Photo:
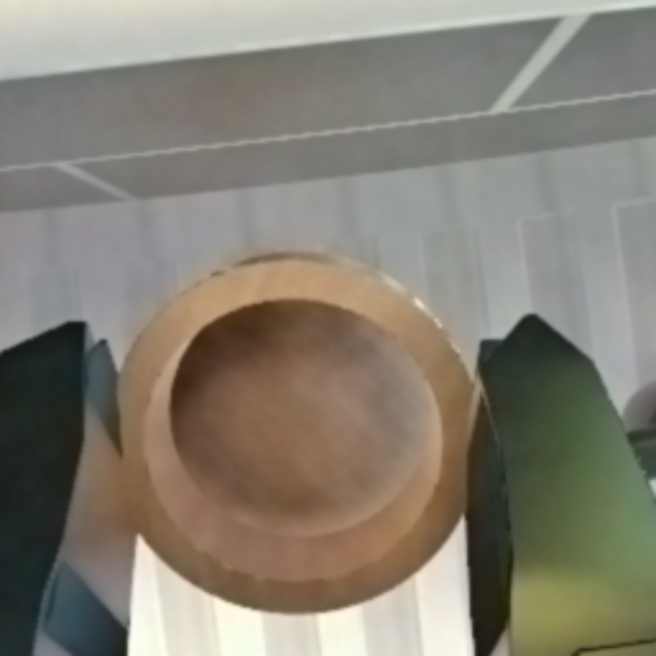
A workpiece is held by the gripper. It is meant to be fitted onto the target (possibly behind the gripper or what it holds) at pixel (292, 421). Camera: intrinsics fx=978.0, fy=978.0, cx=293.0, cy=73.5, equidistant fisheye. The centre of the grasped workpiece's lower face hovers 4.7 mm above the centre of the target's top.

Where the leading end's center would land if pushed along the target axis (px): [300, 410]

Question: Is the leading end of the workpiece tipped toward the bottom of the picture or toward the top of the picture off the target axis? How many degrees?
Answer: 6° up

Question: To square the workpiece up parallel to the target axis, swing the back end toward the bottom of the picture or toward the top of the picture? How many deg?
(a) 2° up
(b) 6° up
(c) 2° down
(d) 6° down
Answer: b
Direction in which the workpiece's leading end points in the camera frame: [0.05, 0.12, 0.99]
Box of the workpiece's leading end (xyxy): [135, 250, 465, 566]

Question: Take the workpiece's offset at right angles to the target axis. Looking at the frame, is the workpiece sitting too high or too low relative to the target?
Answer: Too high

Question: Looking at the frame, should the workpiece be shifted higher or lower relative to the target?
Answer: Lower
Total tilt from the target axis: 6°
